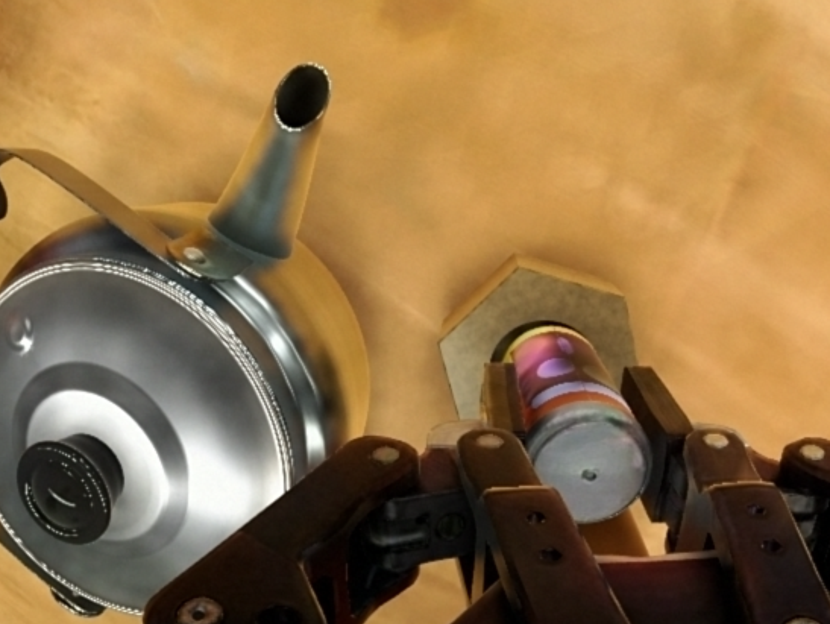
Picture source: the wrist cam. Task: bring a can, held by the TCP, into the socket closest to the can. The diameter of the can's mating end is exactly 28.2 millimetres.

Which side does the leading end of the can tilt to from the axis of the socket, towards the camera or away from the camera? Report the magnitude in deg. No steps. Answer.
6° towards

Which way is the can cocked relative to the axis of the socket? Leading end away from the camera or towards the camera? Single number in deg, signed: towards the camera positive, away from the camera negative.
6

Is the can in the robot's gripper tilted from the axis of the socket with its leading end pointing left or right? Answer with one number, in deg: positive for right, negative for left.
0

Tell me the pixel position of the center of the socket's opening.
[544, 372]

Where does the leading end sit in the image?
[549, 370]

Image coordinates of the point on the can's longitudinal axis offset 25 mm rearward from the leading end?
[561, 410]

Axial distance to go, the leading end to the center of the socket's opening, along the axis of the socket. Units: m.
0.0012 m

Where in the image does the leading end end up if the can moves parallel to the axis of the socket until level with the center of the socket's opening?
[549, 369]

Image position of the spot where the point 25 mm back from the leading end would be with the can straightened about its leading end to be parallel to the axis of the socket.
[558, 401]
